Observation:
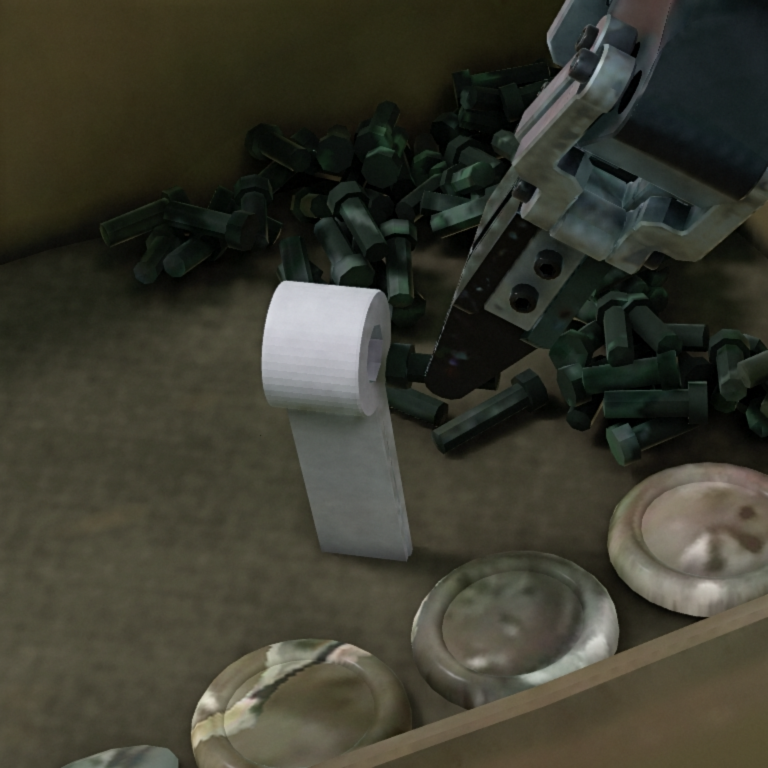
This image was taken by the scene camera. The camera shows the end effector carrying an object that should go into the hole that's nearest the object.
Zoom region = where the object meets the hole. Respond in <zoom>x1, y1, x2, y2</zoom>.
<zoom>350, 250, 540, 440</zoom>
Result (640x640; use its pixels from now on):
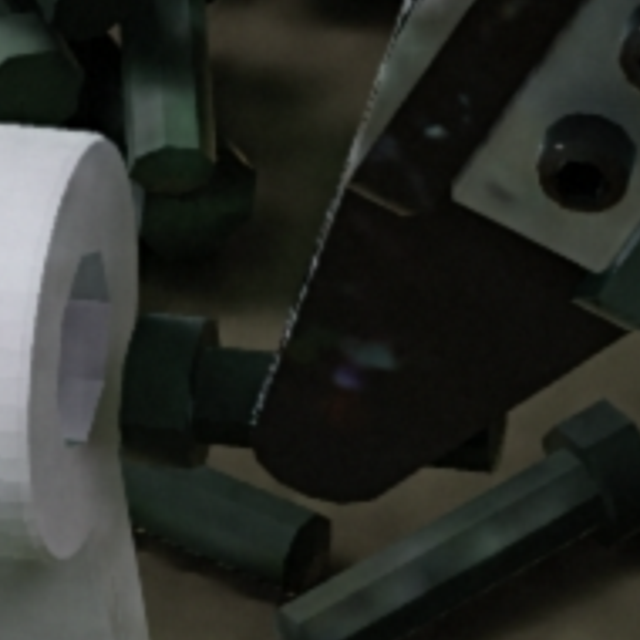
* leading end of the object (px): (137, 387)
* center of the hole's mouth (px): (83, 348)
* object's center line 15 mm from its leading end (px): (389, 413)

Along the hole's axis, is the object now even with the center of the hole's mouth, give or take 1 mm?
no
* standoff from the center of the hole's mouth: 3.0 mm
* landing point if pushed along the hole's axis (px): (87, 382)
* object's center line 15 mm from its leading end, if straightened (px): (388, 413)

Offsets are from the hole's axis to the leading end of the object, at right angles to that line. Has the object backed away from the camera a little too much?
Yes

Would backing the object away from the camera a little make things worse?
Yes

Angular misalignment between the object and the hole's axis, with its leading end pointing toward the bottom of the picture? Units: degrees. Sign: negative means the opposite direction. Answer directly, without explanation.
0
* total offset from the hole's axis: 2.6 mm
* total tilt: 1°
